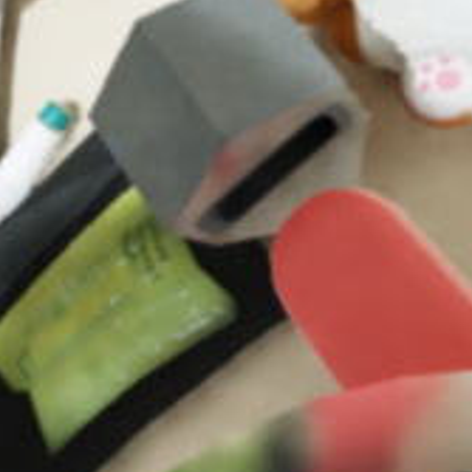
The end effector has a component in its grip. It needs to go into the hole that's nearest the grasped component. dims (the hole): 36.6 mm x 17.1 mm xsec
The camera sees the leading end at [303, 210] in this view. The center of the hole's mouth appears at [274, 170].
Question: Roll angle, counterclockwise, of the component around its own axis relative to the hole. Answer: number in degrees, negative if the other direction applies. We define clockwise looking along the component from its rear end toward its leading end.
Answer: 14.9
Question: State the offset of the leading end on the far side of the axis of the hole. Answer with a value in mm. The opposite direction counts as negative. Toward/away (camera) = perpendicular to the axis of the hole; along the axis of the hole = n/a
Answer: 2.5
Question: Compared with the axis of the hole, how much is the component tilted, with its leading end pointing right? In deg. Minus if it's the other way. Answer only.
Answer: -0.3
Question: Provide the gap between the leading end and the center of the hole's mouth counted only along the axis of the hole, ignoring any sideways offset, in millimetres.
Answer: 11.9
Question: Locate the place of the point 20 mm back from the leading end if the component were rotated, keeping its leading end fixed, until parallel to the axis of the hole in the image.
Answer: [353, 274]
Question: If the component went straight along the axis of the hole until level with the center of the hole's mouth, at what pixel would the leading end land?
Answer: [275, 174]
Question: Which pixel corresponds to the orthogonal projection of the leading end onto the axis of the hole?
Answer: [302, 206]
